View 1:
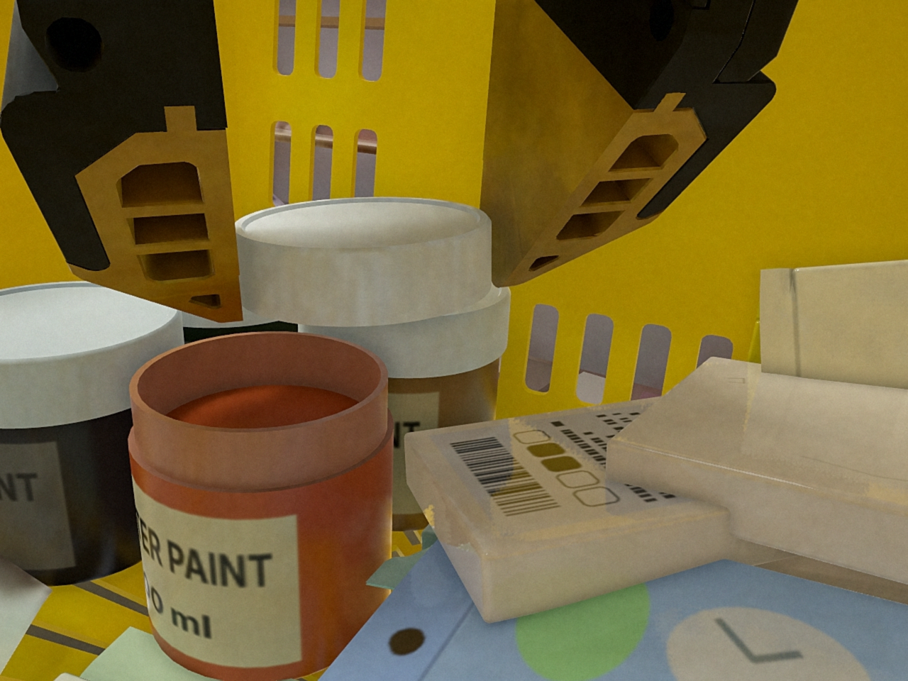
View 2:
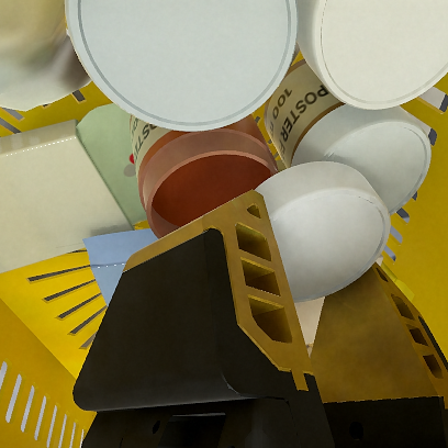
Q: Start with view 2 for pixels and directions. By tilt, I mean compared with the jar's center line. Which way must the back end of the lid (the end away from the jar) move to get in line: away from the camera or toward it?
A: Away from the camera

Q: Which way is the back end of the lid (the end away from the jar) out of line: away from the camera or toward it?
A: Toward it

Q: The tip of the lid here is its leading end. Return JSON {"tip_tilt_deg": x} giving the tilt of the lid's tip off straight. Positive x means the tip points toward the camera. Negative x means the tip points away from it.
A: {"tip_tilt_deg": -3.3}

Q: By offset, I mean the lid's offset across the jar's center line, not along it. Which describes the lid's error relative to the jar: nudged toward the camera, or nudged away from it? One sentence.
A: It's nudged away from the camera.

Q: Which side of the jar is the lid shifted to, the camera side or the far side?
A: The far side, 12.6 mm.

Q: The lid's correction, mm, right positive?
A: -26.1 mm

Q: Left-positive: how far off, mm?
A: -26.1 mm

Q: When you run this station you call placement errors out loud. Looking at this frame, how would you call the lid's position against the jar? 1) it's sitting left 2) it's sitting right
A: 2
